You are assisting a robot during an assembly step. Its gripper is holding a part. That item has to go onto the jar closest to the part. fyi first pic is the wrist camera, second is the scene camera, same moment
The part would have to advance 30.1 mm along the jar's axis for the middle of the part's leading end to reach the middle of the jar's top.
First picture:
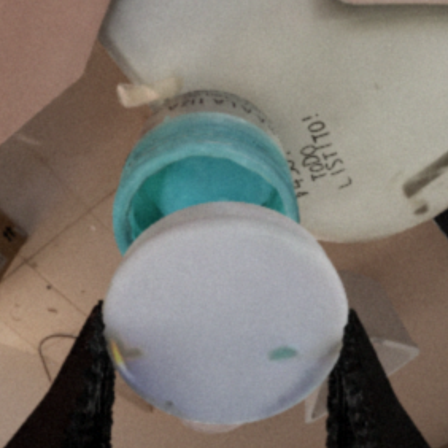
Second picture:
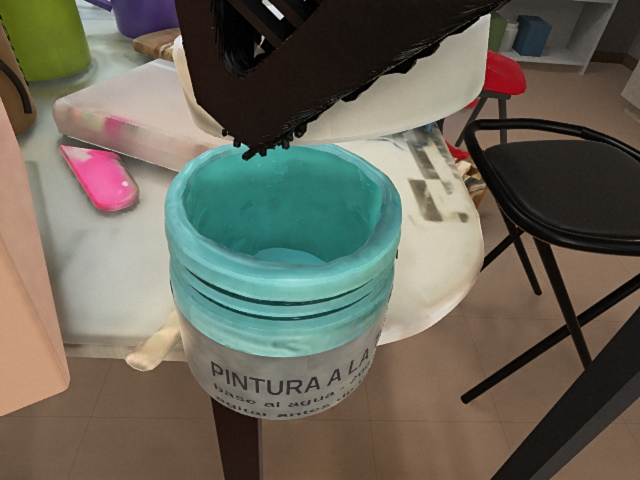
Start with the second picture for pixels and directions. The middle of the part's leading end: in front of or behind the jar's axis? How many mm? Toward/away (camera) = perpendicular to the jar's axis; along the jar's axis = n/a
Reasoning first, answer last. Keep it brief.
The second picture: leading end at (333, 89), jar at (287, 190)
The first picture: leading end at (224, 309), jar at (205, 234)
Let g be the gap along the axis, d the offset away from the second picture's camera, and s the offset to the right in the second picture
s ≈ 10.1 mm
In the second picture it looks 25.0 mm out along the axis: 0.82 g + 0.57 d - 0.03 s = 25.0
In the first picture it looks 22.7 mm out along the axis: 0.54 g - 0.49 d + 0.69 s = 22.7
Solving: g = 30.1 mm, d = 1.1 mm
Final answer: Behind, 1.1 mm
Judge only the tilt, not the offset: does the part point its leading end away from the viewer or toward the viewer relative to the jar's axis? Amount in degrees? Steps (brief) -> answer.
If it were straight, the part would be seen about 68° from end-on
It's seen about 75° from end-on
Its back end leans 75 - 68 = 7° away from the viewer, so its leading end points toward the viewer
Final answer: Toward, 7°
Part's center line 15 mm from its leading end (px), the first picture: (225, 336)
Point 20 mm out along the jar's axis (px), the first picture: (204, 269)
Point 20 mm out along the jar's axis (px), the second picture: (289, 126)
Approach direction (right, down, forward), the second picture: [-0.08, 0.75, 0.66]
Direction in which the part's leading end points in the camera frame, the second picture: [0.11, 0.82, 0.56]
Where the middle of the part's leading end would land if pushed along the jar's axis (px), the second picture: (322, 191)
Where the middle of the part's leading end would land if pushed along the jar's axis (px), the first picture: (223, 253)
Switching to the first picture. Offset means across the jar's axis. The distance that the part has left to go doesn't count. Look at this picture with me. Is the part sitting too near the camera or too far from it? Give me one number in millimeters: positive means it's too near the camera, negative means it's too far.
-7.8 mm
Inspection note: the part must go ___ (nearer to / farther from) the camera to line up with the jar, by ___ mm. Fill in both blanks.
Nearer to, 7.8 mm
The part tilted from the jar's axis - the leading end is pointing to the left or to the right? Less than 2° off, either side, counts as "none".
none
